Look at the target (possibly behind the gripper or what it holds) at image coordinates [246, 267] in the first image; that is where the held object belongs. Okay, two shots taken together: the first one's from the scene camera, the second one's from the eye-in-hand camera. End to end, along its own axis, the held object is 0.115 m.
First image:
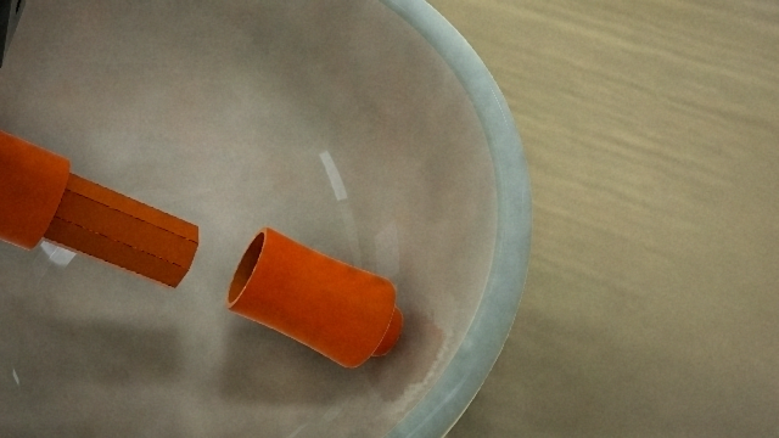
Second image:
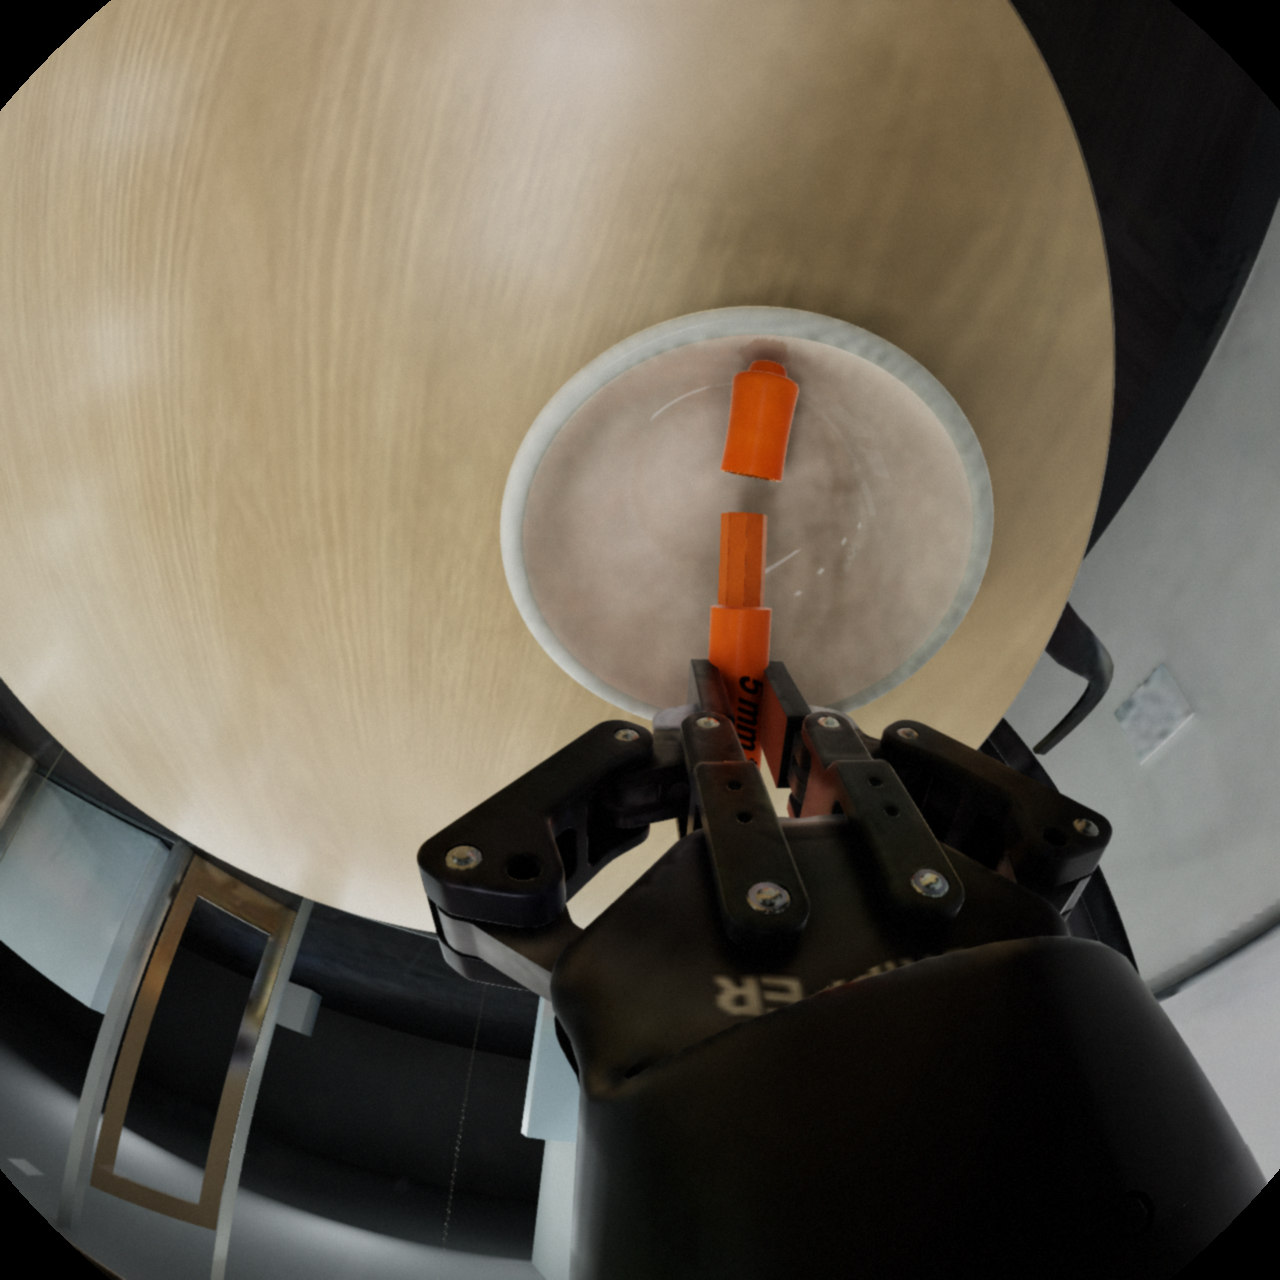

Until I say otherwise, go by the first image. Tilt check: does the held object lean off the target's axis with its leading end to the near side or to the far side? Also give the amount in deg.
Far side, 11 degrees
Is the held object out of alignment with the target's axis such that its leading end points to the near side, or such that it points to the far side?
Far side
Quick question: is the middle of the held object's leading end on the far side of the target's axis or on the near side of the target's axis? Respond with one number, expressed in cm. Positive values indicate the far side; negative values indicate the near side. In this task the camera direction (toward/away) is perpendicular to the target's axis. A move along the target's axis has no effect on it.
+0.4
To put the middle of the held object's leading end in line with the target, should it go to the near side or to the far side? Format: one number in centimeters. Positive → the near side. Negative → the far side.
+0.4
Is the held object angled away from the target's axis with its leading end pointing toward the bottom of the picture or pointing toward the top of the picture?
Up
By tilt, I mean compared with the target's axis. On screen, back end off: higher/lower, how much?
Lower, 3°
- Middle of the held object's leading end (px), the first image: (182, 257)
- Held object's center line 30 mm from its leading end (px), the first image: (32, 197)
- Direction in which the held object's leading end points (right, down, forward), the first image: [0.80, 0.37, 0.46]
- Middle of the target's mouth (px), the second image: (750, 475)
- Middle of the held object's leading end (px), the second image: (744, 514)
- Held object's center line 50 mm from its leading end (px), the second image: (736, 684)
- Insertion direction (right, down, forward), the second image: [0.15, -0.95, -0.27]
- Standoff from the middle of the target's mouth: 1.1 cm
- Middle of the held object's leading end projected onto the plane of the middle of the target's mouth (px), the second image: (750, 476)
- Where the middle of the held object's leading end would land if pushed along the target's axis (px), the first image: (235, 281)
